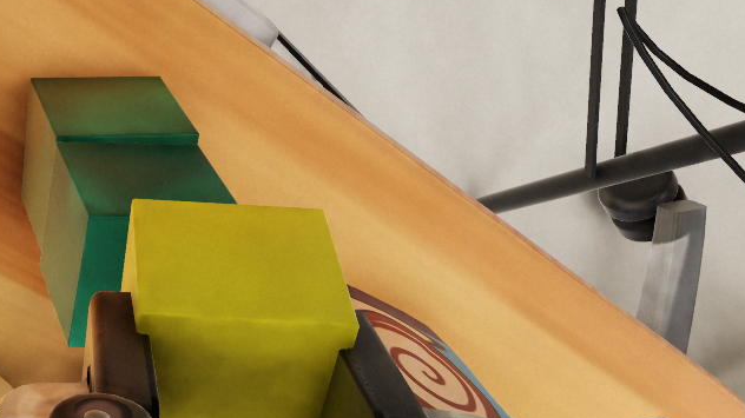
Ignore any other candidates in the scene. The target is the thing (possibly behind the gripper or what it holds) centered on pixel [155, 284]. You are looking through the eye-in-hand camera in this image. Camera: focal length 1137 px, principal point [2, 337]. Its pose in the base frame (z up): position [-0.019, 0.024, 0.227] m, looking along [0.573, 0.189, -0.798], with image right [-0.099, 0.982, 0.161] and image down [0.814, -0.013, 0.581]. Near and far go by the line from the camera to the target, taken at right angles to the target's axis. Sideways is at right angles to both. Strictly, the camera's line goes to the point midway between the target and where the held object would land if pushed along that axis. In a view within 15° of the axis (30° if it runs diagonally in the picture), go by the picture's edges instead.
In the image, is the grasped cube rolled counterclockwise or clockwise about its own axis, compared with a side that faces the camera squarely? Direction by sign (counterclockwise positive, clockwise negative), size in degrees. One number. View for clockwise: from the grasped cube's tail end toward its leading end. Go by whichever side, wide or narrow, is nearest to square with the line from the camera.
-15
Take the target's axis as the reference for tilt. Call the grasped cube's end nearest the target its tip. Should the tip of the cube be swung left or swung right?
It should be swung left.
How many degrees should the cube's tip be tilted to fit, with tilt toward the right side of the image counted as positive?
-12°
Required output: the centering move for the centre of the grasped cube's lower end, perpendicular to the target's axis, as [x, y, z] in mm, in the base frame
[16.4, 0.4, 0.0]
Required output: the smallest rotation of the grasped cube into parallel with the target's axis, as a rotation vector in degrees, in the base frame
[-12, -4, 0]
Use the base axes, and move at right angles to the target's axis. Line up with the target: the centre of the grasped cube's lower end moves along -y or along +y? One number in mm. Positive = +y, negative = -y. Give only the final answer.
0.4
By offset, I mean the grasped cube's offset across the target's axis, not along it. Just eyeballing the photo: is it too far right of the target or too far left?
It's too far right.
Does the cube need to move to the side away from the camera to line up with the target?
Yes
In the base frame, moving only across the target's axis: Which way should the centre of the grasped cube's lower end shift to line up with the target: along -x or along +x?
+x
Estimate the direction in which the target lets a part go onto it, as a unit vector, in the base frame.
[0.00, 0.00, -1.00]
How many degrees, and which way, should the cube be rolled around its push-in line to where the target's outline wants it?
4° clockwise.
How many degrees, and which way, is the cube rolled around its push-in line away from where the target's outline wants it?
4° counterclockwise.
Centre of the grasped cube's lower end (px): [213, 282]
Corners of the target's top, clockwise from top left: [89, 214], [249, 215], [215, 347], [67, 349]
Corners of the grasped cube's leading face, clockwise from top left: [132, 197], [324, 209], [287, 359], [113, 348]
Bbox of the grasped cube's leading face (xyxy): [113, 197, 324, 359]
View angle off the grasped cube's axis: 37°
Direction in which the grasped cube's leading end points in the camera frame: [0.06, -0.63, 0.77]
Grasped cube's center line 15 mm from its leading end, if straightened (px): [244, 337]
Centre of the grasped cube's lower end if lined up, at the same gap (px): [195, 365]
